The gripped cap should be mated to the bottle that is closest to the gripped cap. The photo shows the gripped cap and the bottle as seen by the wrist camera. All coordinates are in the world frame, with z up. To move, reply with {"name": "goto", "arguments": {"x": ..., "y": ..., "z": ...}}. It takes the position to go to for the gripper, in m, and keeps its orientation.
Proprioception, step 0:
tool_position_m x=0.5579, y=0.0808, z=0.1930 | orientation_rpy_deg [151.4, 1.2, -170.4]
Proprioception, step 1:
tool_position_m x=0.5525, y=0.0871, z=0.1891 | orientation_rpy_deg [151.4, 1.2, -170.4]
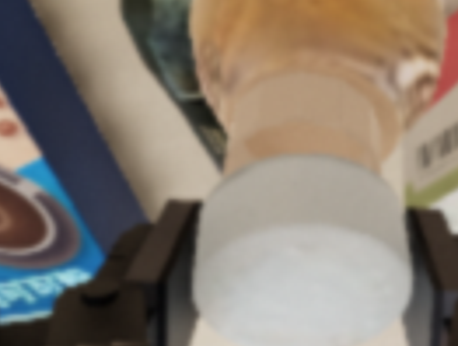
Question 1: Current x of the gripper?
0.5525 m

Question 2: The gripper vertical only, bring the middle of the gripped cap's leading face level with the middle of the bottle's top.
{"name": "goto", "arguments": {"x": 0.5525, "y": 0.0871, "z": 0.1738}}
